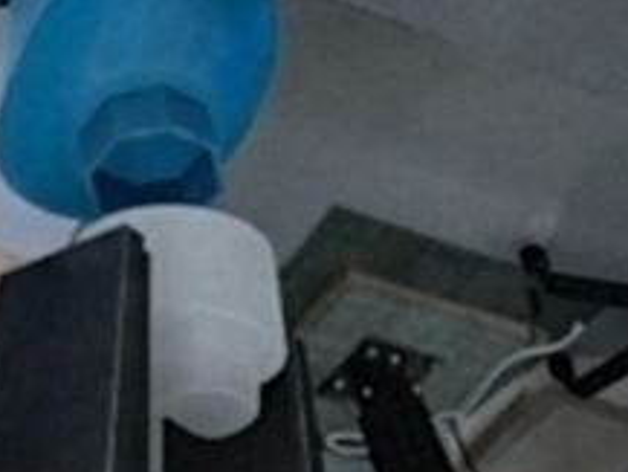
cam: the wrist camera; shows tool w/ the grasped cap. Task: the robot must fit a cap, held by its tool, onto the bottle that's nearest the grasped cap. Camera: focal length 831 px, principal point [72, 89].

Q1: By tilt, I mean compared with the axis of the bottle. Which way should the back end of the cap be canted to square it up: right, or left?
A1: It should be canted right.
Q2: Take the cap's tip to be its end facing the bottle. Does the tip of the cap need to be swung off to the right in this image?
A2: No.
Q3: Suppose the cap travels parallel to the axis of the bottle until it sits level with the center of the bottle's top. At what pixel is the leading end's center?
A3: [156, 173]
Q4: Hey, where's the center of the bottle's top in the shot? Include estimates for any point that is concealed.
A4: [154, 182]
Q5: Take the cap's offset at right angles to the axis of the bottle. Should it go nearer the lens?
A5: No
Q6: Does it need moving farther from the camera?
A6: Yes.
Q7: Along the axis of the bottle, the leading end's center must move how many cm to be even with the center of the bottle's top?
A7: 2.1 cm
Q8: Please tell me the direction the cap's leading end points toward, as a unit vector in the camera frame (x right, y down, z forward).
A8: [0.07, -0.76, 0.65]
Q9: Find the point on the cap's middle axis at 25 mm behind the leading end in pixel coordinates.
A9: [173, 421]
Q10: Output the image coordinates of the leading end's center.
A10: [171, 260]
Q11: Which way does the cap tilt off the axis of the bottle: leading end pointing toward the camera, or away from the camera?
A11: toward
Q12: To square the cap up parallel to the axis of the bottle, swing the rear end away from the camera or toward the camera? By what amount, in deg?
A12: toward, 13 degrees
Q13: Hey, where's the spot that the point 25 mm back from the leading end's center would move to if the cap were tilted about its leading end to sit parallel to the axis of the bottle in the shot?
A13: [195, 400]
